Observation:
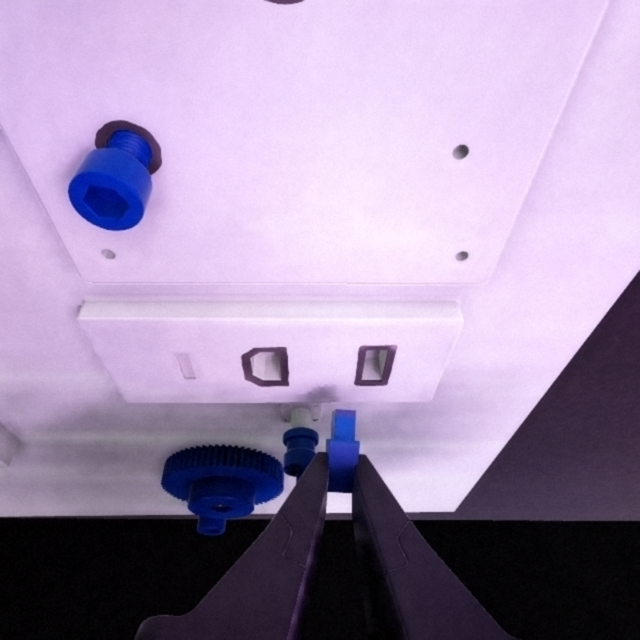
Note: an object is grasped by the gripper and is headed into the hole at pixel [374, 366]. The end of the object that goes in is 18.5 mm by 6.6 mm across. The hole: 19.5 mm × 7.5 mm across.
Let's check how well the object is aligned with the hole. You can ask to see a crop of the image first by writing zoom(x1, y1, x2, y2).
zoom(220, 240, 460, 480)
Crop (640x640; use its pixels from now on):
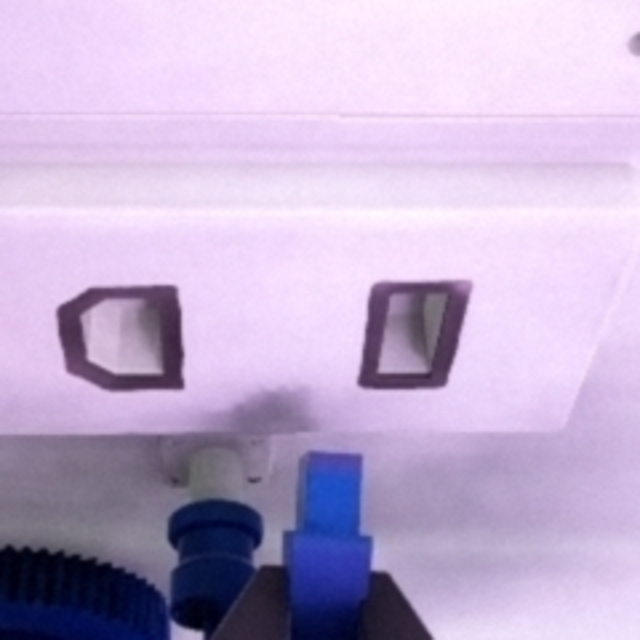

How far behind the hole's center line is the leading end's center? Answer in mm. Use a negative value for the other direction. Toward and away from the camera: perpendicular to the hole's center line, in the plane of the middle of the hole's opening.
9

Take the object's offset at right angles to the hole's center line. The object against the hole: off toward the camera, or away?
away

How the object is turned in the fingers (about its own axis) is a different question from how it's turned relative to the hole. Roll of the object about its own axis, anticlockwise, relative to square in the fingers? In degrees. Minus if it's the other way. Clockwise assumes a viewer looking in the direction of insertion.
-3

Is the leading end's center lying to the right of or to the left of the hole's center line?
left

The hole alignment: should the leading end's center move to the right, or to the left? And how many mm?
12 mm right

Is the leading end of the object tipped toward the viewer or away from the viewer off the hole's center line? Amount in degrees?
25° toward

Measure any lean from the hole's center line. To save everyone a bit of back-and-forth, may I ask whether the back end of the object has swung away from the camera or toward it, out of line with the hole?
Away

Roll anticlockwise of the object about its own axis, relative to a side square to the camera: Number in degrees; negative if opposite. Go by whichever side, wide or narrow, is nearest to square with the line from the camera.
-5

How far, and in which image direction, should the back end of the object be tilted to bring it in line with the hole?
7° to the right

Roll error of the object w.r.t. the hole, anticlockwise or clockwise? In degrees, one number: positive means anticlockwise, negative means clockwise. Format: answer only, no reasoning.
-2
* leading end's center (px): (328, 456)
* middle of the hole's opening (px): (411, 338)
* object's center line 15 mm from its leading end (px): (322, 577)
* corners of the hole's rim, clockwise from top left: (390, 293), (451, 293), (431, 379), (375, 379)
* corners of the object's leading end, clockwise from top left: (298, 458), (308, 450), (362, 454), (346, 461)
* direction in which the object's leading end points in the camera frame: [0.06, -0.97, 0.24]
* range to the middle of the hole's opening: 16.0 cm
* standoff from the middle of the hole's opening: 11 mm
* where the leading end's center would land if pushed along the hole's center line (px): (324, 383)
